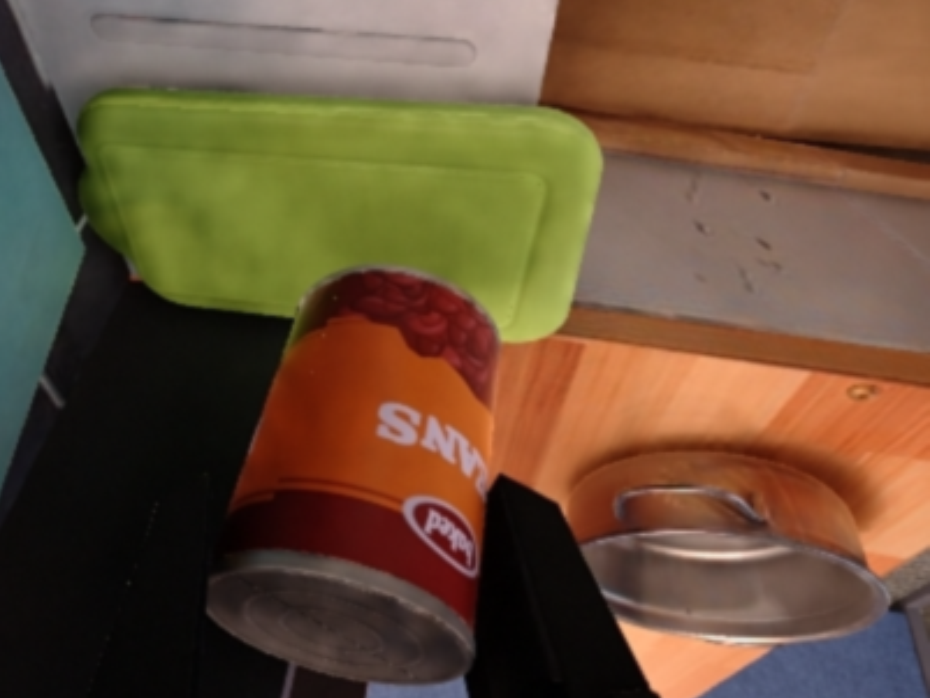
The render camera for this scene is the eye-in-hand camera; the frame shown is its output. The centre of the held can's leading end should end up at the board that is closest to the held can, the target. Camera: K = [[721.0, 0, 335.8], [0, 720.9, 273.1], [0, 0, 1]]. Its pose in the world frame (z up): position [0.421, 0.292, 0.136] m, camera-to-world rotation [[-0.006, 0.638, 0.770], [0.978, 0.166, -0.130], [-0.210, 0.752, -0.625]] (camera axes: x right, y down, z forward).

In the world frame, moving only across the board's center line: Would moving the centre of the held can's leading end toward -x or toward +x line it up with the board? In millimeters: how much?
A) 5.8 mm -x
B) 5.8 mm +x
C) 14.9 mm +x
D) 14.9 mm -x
B
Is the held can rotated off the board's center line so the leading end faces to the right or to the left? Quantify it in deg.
1.4° right
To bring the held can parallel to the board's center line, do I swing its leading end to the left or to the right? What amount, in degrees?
1.4° left
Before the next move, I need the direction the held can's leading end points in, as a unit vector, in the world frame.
[0.08, 0.01, -1.00]
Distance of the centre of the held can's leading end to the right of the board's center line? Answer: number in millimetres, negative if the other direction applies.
+24.4
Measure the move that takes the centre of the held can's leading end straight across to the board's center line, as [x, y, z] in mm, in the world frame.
[5.8, -25.5, 0.0]
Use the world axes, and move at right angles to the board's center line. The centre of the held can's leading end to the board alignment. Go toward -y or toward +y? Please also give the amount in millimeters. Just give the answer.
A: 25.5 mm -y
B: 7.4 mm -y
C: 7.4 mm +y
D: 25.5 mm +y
A
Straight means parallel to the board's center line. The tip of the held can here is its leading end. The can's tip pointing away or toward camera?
away
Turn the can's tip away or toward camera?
toward
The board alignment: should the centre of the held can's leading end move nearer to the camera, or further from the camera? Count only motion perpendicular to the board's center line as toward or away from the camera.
Further
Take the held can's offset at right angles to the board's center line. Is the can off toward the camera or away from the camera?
toward the camera
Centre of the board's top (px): (312, 239)
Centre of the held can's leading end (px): (396, 337)
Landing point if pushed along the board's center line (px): (415, 240)
